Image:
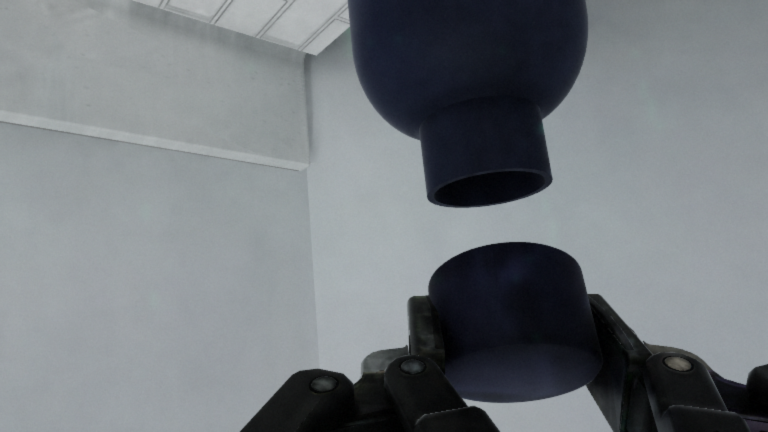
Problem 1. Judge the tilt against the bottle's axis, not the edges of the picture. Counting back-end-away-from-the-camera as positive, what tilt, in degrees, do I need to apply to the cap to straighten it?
22 degrees
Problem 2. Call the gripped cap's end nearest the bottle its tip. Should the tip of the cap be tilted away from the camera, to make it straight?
No
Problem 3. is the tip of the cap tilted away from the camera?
yes
